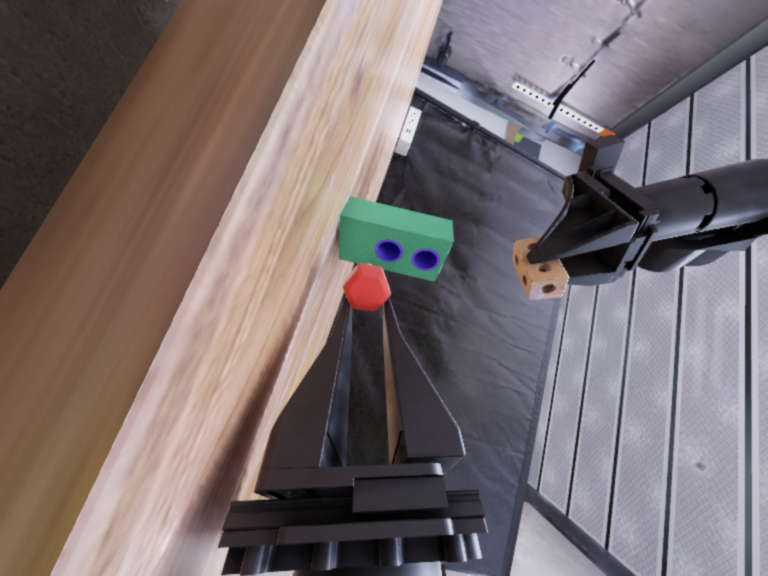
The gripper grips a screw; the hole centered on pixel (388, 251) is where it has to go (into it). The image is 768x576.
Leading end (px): [366, 271]
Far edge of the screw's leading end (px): [364, 279]
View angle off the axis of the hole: 39°
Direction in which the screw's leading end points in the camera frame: [-0.08, -0.39, 0.92]
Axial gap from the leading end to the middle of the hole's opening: 22 mm
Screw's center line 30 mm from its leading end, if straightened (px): [355, 306]
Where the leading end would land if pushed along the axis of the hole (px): [372, 250]

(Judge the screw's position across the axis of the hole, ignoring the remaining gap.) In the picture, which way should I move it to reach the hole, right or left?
right

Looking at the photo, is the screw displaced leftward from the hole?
Yes

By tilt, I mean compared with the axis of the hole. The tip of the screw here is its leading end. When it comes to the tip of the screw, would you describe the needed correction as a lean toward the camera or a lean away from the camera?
Toward

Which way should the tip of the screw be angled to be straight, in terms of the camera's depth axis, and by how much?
Toward the camera, 27°

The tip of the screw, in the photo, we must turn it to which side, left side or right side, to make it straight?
right

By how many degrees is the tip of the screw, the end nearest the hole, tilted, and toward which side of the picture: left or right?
7° to the left

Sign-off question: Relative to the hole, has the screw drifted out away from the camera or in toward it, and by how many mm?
Out away from the camera, 4 mm
